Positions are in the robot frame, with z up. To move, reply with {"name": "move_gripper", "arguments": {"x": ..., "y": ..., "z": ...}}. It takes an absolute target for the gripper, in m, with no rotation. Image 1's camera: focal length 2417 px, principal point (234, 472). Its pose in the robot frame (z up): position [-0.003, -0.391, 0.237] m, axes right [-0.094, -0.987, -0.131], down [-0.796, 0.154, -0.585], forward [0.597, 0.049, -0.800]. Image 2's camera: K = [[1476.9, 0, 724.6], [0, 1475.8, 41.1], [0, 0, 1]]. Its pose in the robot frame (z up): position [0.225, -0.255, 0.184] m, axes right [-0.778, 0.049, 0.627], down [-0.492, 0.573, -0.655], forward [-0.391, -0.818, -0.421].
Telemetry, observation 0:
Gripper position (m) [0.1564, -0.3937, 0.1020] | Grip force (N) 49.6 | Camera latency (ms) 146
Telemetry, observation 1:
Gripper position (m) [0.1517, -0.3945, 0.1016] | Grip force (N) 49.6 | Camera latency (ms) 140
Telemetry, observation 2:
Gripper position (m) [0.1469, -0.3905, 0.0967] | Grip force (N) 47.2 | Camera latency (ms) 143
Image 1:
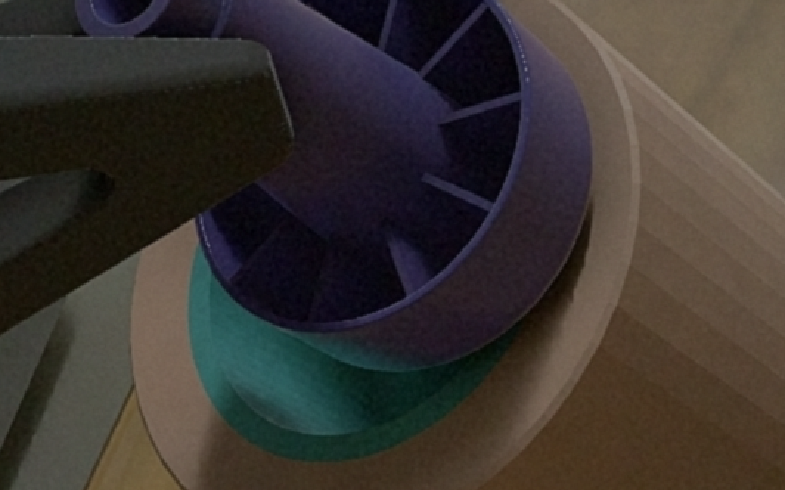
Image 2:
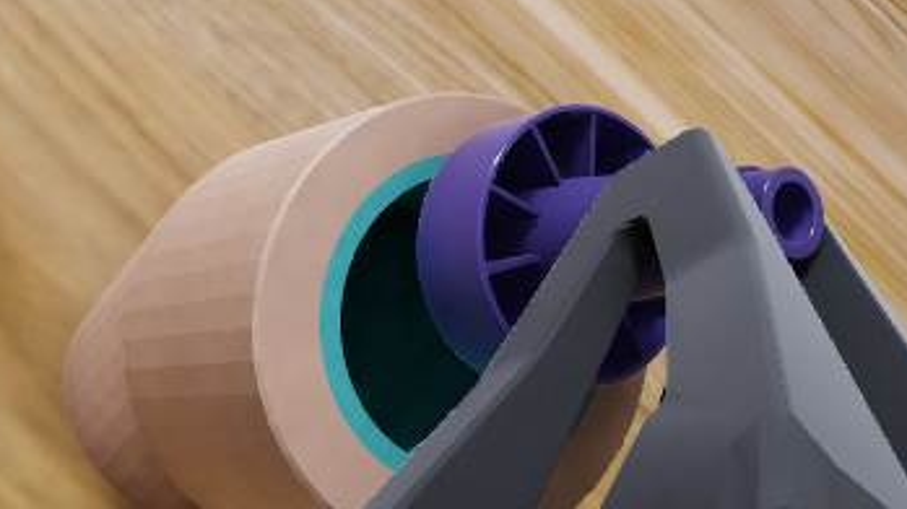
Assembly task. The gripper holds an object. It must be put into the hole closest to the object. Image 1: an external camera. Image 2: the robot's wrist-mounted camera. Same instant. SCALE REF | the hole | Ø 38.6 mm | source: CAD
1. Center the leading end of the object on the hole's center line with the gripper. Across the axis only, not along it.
{"name": "move_gripper", "arguments": {"x": 0.1483, "y": -0.3819, "z": 0.0916}}

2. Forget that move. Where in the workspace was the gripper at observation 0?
[0.1564, -0.3937, 0.1020]
